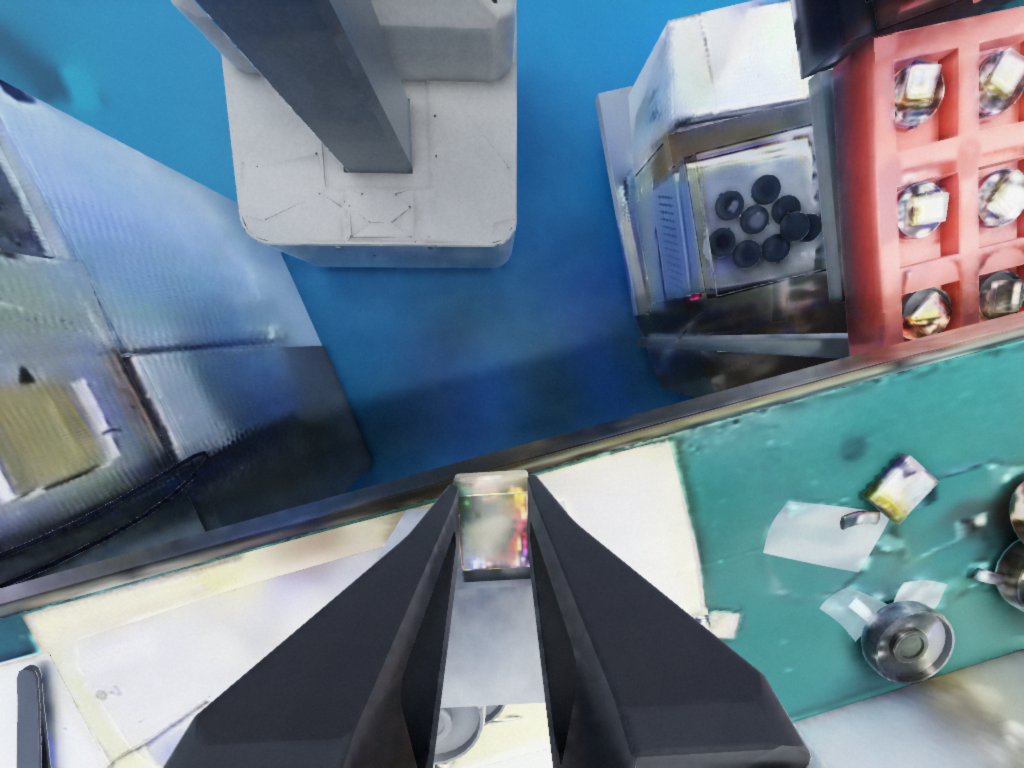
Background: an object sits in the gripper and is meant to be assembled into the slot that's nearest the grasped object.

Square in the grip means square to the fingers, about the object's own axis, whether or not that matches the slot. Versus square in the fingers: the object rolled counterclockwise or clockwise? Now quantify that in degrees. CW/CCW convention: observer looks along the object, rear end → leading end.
2 degrees clockwise
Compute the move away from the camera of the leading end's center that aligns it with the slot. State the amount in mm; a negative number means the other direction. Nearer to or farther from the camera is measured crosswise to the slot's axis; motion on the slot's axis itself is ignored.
-1.8
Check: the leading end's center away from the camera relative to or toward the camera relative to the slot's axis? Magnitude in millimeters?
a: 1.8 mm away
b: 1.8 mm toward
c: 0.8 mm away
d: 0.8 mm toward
a
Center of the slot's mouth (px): [498, 574]
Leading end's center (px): [497, 565]
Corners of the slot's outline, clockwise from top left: [462, 569], [535, 565], [536, 578], [459, 582]
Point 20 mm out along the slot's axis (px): [494, 519]
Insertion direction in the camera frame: [0.06, 0.99, 0.14]
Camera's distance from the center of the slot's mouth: 12.8 cm
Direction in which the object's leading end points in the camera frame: [0.06, 0.99, 0.16]
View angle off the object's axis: 52 degrees
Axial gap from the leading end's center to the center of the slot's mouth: 1.9 mm
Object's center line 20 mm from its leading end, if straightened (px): [493, 510]
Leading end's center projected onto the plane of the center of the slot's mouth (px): [497, 570]
